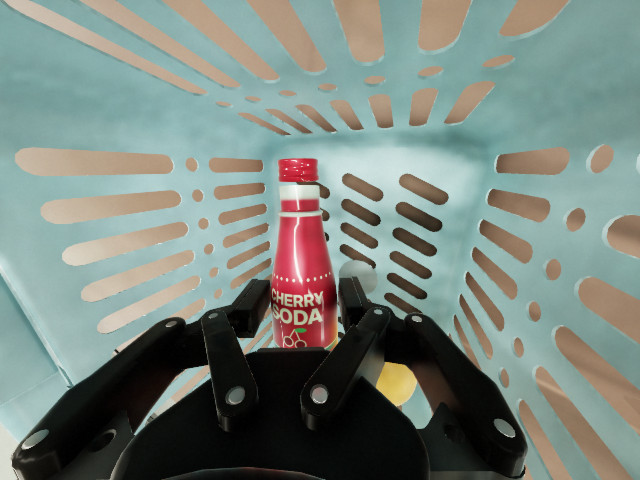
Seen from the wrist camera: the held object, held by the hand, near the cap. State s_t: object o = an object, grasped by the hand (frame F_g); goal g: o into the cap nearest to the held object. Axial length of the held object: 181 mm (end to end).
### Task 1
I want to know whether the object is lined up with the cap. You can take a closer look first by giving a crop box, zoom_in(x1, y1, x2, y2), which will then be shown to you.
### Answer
zoom_in(200, 140, 360, 300)
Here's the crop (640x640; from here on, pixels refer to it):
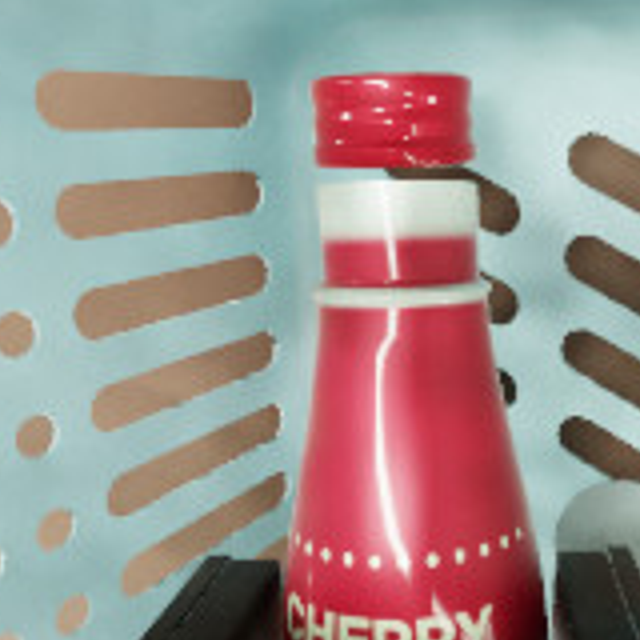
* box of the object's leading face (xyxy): [317, 180, 476, 191]
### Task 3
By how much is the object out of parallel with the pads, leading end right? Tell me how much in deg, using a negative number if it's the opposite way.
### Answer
0
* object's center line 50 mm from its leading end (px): (409, 452)
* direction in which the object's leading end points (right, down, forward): [-0.02, -0.98, -0.20]
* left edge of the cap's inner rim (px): (322, 166)
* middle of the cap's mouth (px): (396, 164)
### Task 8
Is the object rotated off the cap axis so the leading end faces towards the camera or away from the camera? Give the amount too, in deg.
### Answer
away, 8°
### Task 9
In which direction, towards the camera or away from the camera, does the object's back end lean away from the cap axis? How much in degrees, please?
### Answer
towards, 8°
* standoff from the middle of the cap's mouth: 0.0031 m
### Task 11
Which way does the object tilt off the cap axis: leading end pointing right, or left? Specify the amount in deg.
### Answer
right, 1°
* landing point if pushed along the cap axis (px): (397, 168)
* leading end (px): (398, 186)
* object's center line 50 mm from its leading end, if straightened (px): (412, 442)
